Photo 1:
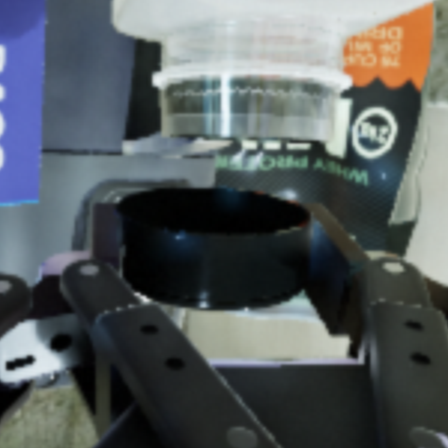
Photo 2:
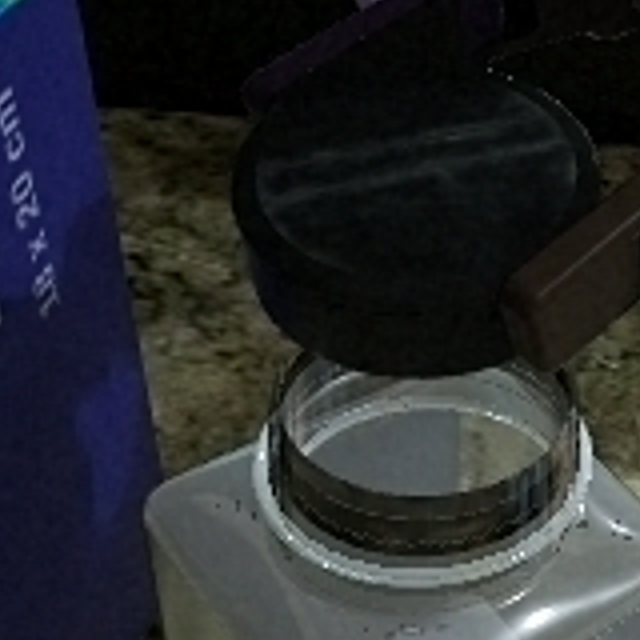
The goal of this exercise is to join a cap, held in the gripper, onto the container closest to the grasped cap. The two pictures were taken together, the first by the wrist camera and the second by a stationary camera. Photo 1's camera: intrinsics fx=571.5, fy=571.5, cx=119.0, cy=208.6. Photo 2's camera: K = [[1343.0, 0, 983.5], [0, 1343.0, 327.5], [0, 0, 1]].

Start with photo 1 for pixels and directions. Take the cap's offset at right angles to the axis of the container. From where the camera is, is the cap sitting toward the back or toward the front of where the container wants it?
front
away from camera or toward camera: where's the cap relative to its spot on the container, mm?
toward camera, 11.2 mm
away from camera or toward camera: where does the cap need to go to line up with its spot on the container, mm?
away from camera, 11.2 mm
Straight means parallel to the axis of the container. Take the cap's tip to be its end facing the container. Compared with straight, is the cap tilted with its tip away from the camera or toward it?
It's tilted with its tip toward the camera.
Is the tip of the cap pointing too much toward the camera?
Yes
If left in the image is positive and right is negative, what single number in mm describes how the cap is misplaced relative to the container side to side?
+8.3 mm
